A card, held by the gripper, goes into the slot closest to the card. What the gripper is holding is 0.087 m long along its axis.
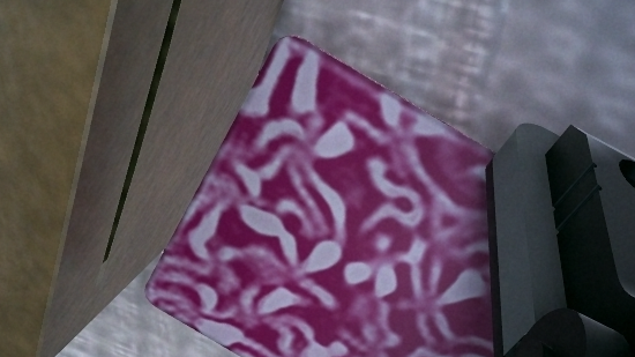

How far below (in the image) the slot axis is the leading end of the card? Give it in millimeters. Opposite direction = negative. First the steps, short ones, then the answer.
Leading end at [202, 178], slot at [146, 114]
Gap along the axis ≈ 9.9 mm
Pushed straight in, it lands at [146, 145]
Its miss has a component of 27.5 px toward the bottom of the picture
Scale that way ≈ 6.96 px/mm
Offset = 27.5 / 6.96 = 4.0 mm
Answer: +4.0

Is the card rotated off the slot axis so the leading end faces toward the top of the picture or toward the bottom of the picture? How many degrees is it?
up, 1°

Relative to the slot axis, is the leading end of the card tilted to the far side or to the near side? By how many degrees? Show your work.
If it were straight, the card would be seen about 75° from end-on
It's seen about 87° from end-on
Its rear end leans 87 - 75 = 12° to the far side, so its leading end points to the near side
Answer: near side, 12°

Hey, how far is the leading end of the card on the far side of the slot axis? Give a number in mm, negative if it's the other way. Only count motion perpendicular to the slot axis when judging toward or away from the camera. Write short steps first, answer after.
Leading end at [202, 178], slot at [146, 114]
Gap along the axis ≈ 9.9 mm
Pushed straight in, it lands at [146, 145]
Its miss has a component of 15.4 px to the far side
Scale that way ≈ 2.34 px/mm
Offset = 15.4 / 2.34 = 6.6 mm
Answer: +6.6

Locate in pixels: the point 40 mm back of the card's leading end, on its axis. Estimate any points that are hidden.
[435, 314]

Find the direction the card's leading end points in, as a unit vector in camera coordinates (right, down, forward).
[-0.86, -0.51, -0.07]

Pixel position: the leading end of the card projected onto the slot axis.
[206, 148]
